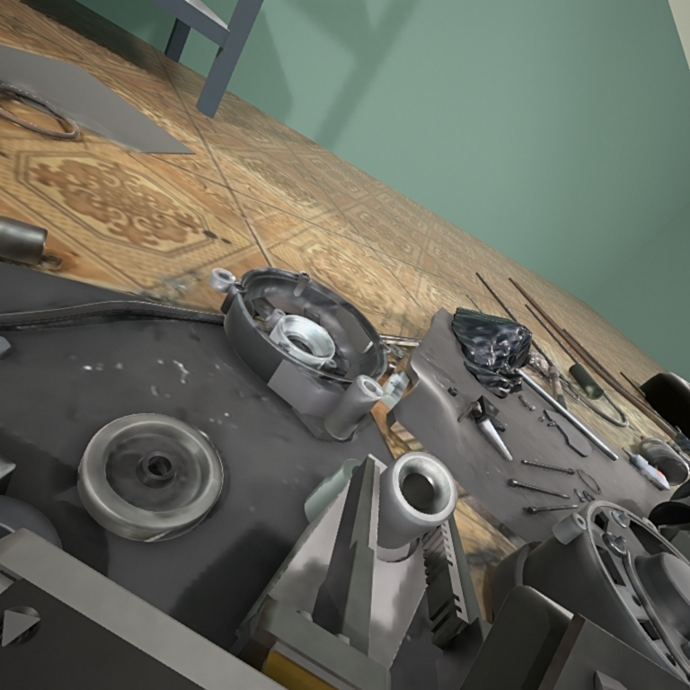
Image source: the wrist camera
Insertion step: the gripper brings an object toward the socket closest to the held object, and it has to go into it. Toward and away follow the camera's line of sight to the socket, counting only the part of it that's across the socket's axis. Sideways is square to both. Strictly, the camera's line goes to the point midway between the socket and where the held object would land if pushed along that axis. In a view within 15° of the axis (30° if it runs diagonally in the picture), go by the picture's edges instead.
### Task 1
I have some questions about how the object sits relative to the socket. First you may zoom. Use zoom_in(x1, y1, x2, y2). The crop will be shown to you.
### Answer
zoom_in(280, 420, 450, 590)
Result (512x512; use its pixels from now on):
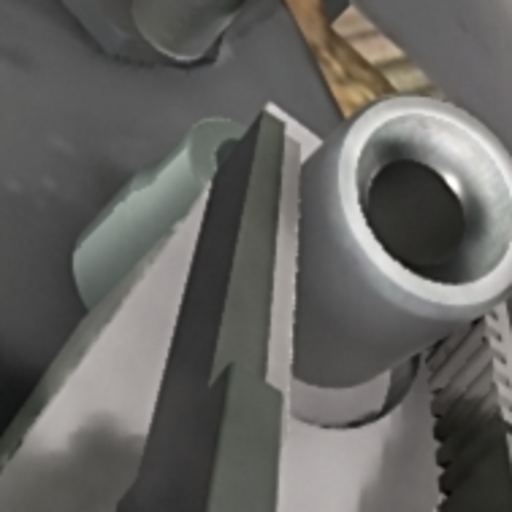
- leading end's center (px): (322, 283)
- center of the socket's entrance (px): (323, 315)
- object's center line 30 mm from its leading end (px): (418, 209)
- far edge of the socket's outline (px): (383, 249)
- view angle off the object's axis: 29°
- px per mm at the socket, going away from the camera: 6.5
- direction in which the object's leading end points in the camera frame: [-0.31, 0.60, 0.74]
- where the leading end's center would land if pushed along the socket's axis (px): (319, 287)
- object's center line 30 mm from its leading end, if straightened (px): (408, 189)
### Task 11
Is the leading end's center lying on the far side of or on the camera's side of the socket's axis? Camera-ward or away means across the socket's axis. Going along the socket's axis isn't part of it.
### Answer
far side
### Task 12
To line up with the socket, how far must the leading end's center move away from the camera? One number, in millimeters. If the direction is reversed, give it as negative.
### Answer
-2.5
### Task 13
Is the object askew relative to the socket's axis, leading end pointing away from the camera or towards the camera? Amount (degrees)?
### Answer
away, 2°
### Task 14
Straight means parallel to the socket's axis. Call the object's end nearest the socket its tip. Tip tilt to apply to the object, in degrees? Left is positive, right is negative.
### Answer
-5°
